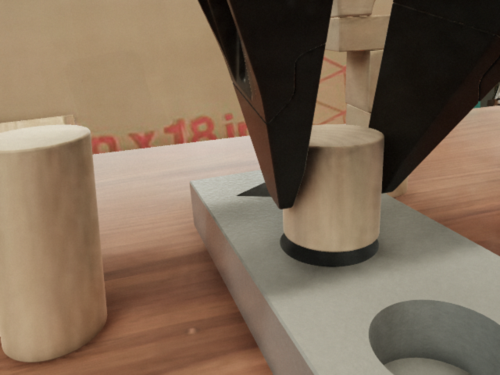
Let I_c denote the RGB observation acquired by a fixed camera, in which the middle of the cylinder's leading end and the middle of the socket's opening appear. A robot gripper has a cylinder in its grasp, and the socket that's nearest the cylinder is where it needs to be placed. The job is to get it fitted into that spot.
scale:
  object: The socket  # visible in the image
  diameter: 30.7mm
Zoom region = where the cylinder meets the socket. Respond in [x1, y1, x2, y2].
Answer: [230, 140, 440, 350]
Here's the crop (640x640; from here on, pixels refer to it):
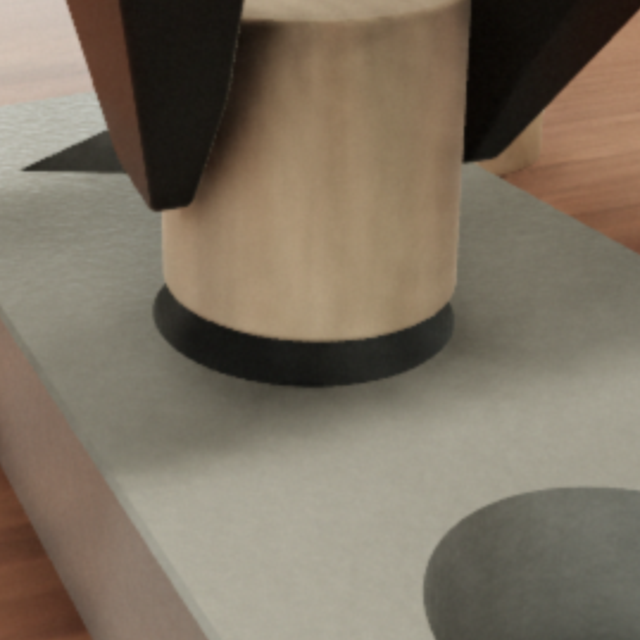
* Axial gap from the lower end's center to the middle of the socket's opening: 5.1 mm
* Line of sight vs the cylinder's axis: 64°
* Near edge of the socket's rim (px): (299, 386)
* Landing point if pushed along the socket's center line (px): (305, 320)
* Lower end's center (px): (306, 275)
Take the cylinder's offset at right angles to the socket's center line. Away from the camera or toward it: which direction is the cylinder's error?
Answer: Toward the camera.
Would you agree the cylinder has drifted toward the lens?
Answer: Yes
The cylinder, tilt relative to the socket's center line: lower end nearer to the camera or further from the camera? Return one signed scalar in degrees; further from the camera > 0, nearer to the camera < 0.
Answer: -1
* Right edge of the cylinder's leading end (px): (455, 281)
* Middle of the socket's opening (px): (300, 308)
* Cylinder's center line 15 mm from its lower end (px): (309, 135)
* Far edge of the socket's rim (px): (301, 245)
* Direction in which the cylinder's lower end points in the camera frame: [0.04, 0.94, 0.34]
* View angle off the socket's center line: 62°
